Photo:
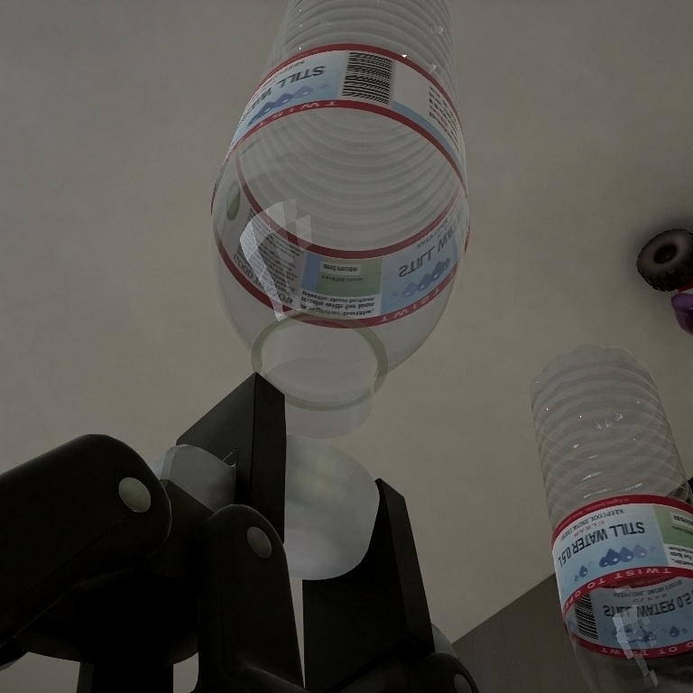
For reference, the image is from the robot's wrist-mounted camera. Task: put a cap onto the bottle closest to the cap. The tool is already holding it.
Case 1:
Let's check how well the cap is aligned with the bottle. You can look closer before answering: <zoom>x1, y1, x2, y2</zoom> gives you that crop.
<zoom>170, 270, 440, 540</zoom>
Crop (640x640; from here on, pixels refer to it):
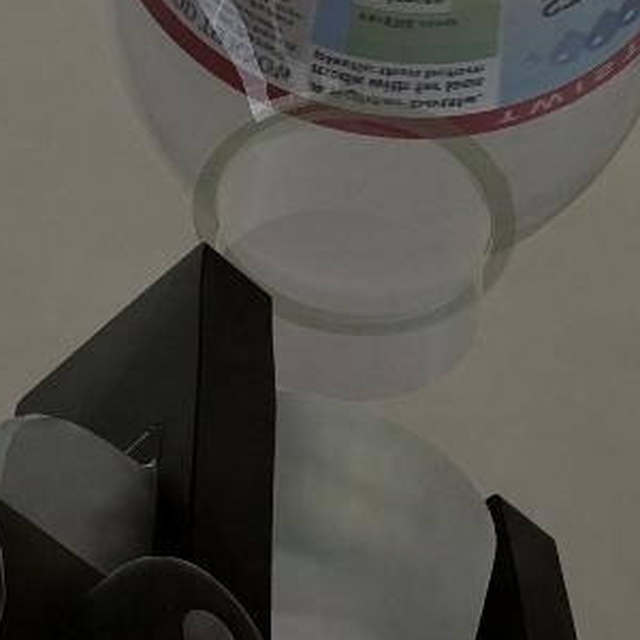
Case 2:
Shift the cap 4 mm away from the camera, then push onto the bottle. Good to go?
Not yet. That move goes the wrong way. Tilt the cap's back end 7° right and 2° towards the camera, pivoting on its leading end. Shift the cap 4 mm towards the camera. Then slide it straight on.
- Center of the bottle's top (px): (343, 310)
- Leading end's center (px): (312, 509)
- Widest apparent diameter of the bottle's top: 275 px
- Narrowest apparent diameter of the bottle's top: 190 px
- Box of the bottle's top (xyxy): [206, 210, 479, 400]
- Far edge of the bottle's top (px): (331, 401)
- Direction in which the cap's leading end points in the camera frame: [0.19, -0.68, 0.71]
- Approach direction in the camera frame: [0.06, -0.67, 0.74]
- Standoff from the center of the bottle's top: 17 mm
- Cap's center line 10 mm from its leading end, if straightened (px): (298, 621)
